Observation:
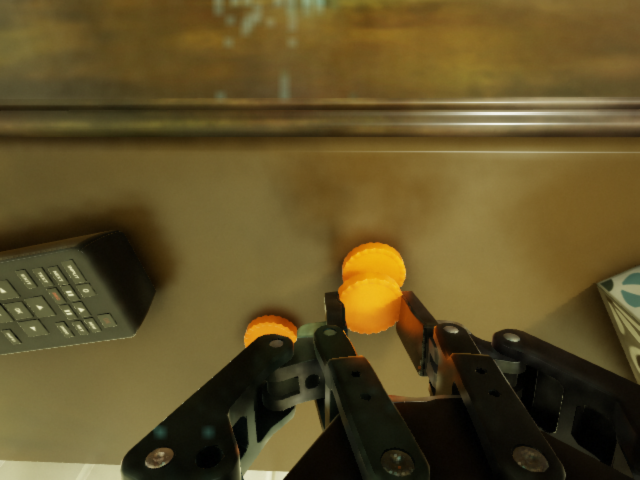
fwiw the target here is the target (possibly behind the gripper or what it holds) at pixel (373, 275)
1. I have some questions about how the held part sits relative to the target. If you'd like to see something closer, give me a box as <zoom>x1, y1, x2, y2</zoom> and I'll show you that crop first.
<zoom>290, 200, 440, 350</zoom>
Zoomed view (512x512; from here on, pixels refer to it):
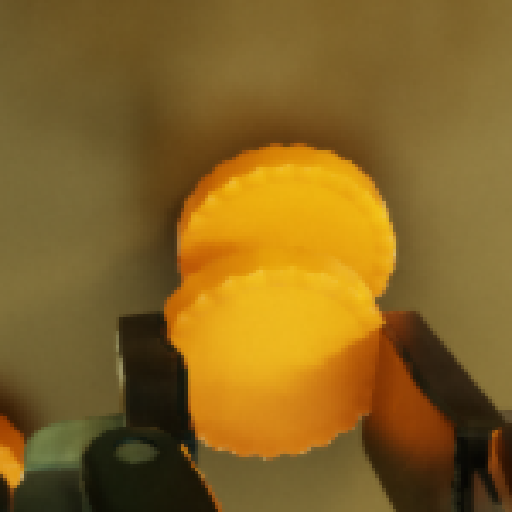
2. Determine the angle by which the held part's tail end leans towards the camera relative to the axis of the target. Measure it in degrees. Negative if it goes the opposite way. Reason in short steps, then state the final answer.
If it were straight, the held part would be seen about 39° from end-on
It's seen about 38° from end-on
Its tail end leans 39 - 38 = 1° nearer to the camera, so its leading end points further from the camera
=> +1
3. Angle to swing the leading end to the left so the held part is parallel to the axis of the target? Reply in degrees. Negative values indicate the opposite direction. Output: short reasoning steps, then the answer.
Leading end at (267, 339)
10 mm back along its center line: (278, 384)
If it were straight, that would be at (273, 387)
The difference has a component of 5.8 px to the right
At about 7.53 px/mm, that's 5.8 / 7.53 = 0.8 mm
Its tail end leans asin(0.8 / 10) = 5° that way, so its leading end points to the left
=> -5
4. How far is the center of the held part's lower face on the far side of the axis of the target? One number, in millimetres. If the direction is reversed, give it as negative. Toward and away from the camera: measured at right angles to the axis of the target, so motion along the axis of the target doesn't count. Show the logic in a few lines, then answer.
Leading end at (267, 339), target at (286, 259)
Gap along the axis ≈ 12.8 mm
Pushed straight on, it lands at (260, 285)
Its miss has a component of 22.3 px further from the camera
Scale that way ≈ 5.45 px/mm
Offset = 22.3 / 5.45 = 4.1 mm
=> +4.1
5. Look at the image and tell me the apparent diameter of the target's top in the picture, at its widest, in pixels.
217
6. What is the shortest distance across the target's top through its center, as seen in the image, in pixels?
176
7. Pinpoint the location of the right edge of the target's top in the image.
(396, 245)
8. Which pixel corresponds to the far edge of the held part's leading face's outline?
(280, 425)
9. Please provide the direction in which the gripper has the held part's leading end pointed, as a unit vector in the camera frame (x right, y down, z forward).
[-0.03, -0.45, 0.89]
